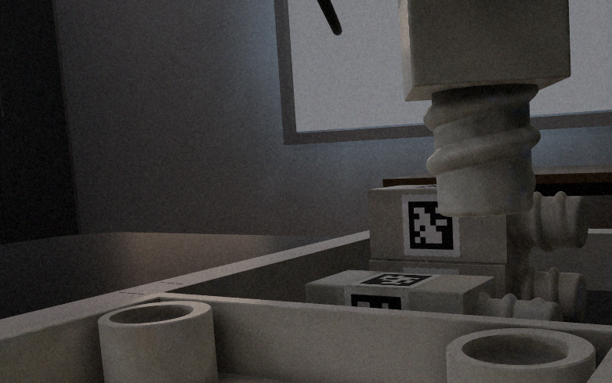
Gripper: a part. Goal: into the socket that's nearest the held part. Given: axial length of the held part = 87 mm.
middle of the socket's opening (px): (515, 347)
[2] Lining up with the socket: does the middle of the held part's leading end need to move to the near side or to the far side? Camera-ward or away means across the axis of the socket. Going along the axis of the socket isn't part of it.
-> far side
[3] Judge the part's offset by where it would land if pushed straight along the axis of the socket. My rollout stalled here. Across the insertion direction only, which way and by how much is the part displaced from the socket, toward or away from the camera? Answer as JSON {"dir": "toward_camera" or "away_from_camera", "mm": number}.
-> {"dir": "toward_camera", "mm": 1.6}
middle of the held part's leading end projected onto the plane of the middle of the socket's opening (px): (489, 350)
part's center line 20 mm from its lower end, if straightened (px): (482, 117)
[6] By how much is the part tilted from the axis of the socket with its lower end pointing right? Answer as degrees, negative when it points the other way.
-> 1
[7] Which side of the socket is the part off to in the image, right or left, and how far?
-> Left, 5.7 mm
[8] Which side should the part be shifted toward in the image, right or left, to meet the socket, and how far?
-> Right, 5.7 mm
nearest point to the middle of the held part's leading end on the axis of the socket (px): (512, 211)
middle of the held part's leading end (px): (485, 213)
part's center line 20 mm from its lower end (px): (481, 118)
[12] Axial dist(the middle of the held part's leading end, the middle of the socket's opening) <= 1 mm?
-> no
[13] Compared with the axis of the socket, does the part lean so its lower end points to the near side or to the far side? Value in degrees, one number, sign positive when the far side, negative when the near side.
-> -1
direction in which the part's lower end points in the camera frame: [0.07, 0.99, 0.12]
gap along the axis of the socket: 30.1 mm
